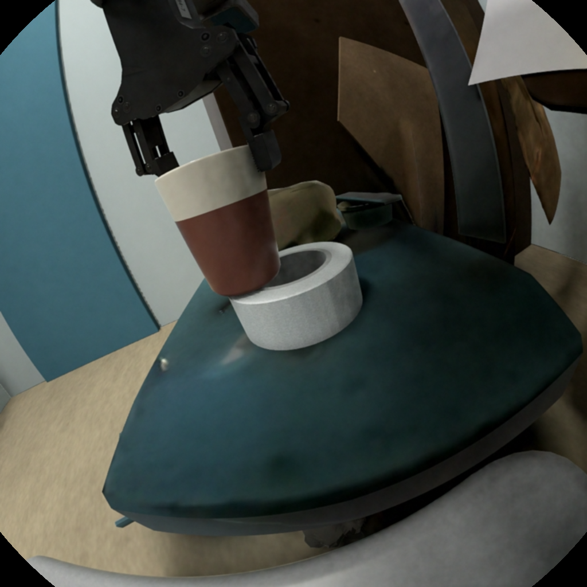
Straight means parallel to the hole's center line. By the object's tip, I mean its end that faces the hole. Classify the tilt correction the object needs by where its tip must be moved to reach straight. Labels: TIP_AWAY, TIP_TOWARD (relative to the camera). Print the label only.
TIP_TOWARD
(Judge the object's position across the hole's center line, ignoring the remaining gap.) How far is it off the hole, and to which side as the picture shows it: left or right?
27 mm to the left
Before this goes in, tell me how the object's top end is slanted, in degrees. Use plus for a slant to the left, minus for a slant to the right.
-3°
